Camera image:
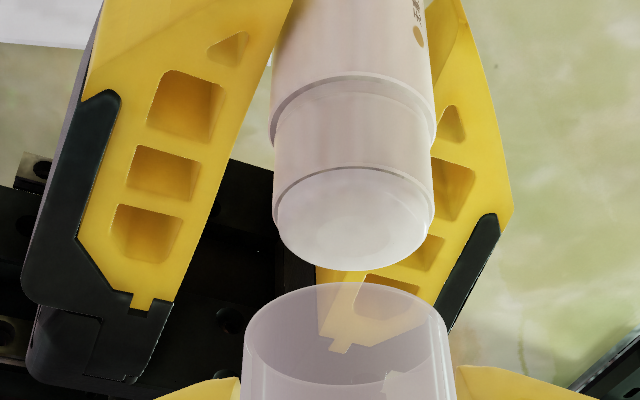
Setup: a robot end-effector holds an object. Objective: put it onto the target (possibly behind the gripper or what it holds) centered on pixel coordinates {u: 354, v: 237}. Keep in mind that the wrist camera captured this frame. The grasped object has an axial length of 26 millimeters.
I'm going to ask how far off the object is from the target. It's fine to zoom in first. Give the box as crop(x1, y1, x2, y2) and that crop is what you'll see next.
crop(140, 20, 520, 400)
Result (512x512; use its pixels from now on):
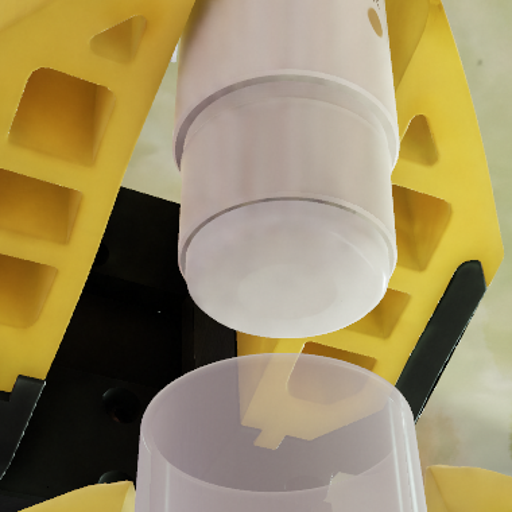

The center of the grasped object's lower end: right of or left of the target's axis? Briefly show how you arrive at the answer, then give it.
Leading end at [276, 429], target at [289, 293]
Gap along the axis ≈ 14.1 mm
Pushed straight on, it lands at [273, 304]
Its miss has a component of 16.4 px left
Scale that way ≈ 9.9 px/mm
Offset = 16.4 / 9.9 = 1.7 mm
Answer: left

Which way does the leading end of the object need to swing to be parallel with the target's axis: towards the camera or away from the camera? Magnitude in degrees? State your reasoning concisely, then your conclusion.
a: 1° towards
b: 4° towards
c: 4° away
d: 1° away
If it were straight, the object would be seen about 63° from end-on
It's seen about 59° from end-on
Its rear end leans 63 - 59 = 4° towards the camera, so its leading end points away from the camera
Answer: b

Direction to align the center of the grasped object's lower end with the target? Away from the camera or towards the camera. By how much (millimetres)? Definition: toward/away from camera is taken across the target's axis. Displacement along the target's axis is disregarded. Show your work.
Leading end at [276, 429], target at [289, 293]
Gap along the axis ≈ 14.1 mm
Pushed straight on, it lands at [273, 304]
Its miss has a component of 10.6 px away from the camera
Scale that way ≈ 5.54 px/mm
Offset = 10.6 / 5.54 = 1.9 mm
Answer: towards, 1.9 mm
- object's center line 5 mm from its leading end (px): [278, 477]
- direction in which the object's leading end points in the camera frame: [-0.01, -0.75, 0.66]
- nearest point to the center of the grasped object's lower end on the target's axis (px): [294, 419]
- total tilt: 5°
